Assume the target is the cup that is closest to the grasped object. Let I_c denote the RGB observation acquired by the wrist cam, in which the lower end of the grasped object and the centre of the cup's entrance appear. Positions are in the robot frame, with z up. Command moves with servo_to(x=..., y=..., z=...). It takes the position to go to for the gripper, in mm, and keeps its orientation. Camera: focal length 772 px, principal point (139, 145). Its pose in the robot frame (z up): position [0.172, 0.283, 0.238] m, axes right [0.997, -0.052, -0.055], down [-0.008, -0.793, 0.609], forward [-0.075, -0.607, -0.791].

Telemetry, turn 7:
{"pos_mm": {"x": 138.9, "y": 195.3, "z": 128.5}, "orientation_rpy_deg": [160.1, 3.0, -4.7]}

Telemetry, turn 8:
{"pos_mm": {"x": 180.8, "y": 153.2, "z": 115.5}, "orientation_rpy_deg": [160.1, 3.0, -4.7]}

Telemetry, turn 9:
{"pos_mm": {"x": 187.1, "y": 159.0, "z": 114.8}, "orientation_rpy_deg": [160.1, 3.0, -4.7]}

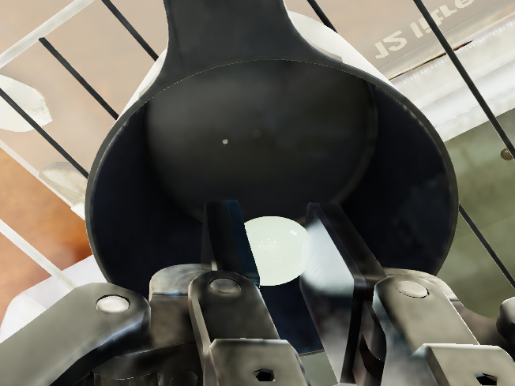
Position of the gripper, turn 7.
{"x": 138.9, "y": 195.3, "z": 128.5}
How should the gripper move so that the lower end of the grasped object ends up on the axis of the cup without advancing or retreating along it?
servo_to(x=187.3, y=158.1, z=114.8)
